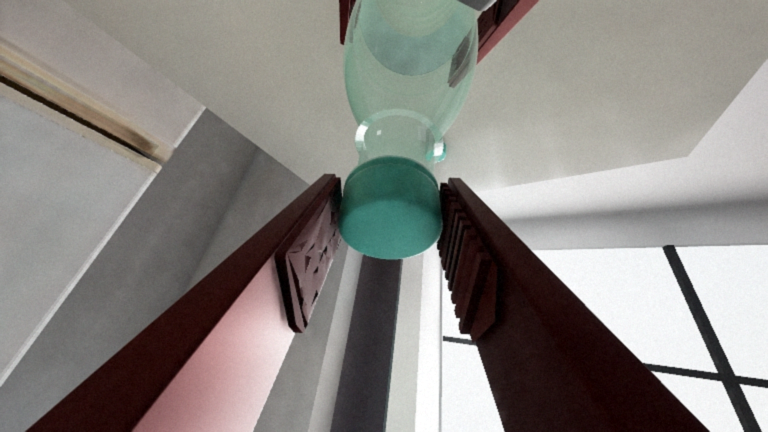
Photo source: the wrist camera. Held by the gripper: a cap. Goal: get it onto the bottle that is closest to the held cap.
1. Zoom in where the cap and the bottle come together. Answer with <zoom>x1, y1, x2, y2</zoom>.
<zoom>310, 80, 500, 270</zoom>
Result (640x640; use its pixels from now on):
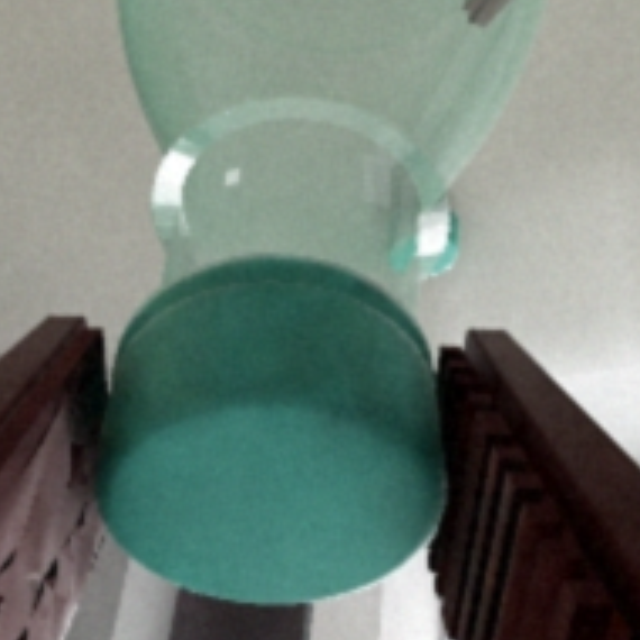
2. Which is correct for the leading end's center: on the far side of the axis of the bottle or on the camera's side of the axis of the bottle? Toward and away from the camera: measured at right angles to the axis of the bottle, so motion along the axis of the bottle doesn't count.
far side
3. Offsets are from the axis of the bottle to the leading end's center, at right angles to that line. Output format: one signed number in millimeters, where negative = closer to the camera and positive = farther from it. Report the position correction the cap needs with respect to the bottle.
-2
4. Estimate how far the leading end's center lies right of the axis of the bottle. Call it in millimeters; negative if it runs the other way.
-1
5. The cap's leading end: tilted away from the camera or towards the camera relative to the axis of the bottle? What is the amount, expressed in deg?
away, 15 degrees
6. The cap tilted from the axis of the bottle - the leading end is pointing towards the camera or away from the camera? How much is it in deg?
away, 15 degrees
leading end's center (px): (272, 389)
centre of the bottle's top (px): (297, 233)
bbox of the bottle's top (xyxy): [151, 107, 448, 323]
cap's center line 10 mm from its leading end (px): (269, 460)
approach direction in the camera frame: [0.12, -0.89, 0.44]
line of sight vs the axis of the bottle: 47 degrees
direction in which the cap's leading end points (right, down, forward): [0.05, -0.75, 0.66]
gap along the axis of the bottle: 20 mm
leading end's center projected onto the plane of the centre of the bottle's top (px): (290, 247)
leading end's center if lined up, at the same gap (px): (279, 378)
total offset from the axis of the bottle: 2 mm
